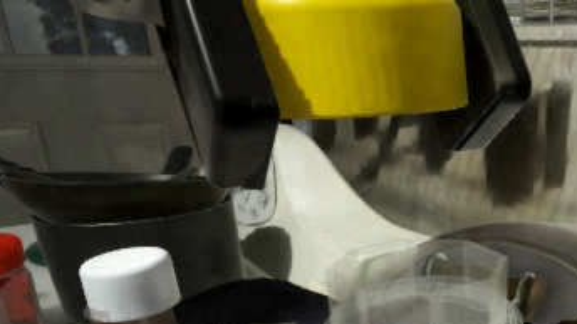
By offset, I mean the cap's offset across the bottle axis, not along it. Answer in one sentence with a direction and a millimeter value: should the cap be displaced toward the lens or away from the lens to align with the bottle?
It should be displaced 5.3 mm toward the lens.
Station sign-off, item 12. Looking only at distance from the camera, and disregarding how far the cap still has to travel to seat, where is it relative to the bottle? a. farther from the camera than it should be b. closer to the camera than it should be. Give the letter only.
a
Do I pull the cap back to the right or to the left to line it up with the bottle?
right
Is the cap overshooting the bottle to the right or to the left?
left
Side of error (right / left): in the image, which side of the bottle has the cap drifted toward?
Left
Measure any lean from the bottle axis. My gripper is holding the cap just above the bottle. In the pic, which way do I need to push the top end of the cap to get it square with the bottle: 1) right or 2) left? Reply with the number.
1
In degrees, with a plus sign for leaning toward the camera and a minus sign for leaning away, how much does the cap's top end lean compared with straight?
-3°
